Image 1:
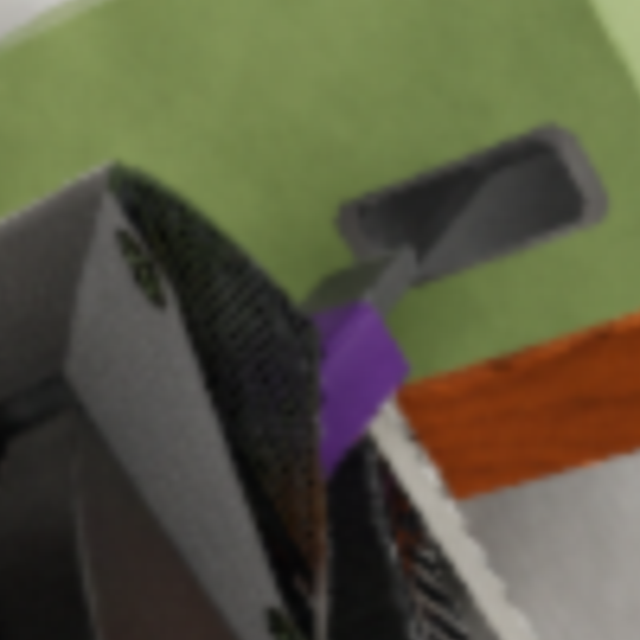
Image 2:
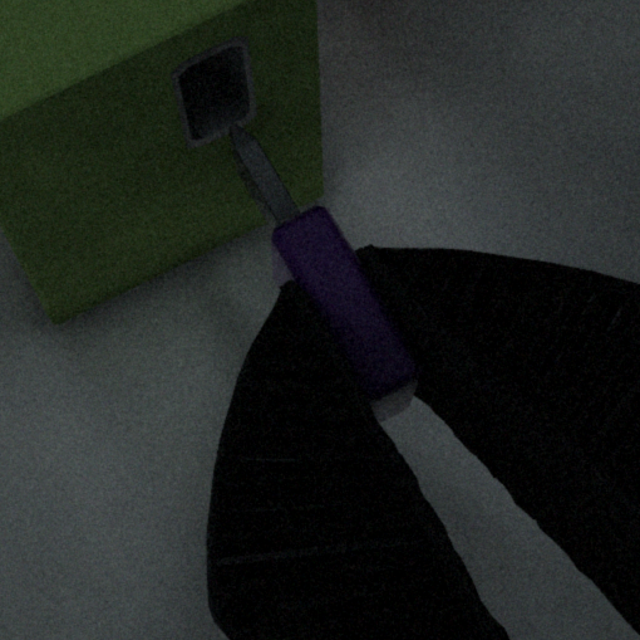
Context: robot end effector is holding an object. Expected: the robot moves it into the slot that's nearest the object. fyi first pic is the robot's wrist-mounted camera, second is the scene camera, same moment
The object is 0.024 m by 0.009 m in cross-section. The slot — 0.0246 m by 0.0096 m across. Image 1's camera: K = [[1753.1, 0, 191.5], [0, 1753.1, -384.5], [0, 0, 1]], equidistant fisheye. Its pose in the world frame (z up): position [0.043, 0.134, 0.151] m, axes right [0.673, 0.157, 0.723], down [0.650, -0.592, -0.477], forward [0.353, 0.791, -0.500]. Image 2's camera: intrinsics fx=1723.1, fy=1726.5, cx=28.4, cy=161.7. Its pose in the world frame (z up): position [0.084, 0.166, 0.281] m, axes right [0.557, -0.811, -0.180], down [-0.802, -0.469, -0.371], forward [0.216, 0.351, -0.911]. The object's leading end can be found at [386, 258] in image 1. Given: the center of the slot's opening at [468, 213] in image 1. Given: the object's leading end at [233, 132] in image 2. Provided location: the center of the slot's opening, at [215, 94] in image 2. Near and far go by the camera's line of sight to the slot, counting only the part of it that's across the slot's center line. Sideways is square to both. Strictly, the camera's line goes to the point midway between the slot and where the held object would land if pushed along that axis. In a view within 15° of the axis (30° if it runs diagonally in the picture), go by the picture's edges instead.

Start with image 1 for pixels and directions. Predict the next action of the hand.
Tilt the object's tail end 5.0 degrees toward the camera, pivoting on its leading end. Shift the object 4 mm right and 9 mm toward the camera. Then guide it straight in.

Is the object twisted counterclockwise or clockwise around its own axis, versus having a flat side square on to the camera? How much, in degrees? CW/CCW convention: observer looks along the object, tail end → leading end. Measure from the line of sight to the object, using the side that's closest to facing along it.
Clockwise, 25.1 degrees
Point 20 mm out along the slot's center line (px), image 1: [388, 312]
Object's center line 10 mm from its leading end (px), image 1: [341, 311]
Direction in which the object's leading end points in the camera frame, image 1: [0.52, -0.24, 0.82]
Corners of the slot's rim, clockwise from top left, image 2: [177, 72], [241, 41], [251, 115], [192, 143]
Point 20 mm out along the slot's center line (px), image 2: [281, 213]
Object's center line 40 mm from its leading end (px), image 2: [375, 373]
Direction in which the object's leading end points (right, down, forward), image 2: [-0.45, -0.83, 0.34]
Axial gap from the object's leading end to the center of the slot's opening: 2 mm
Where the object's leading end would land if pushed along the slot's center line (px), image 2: [225, 119]
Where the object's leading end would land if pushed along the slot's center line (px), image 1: [395, 247]
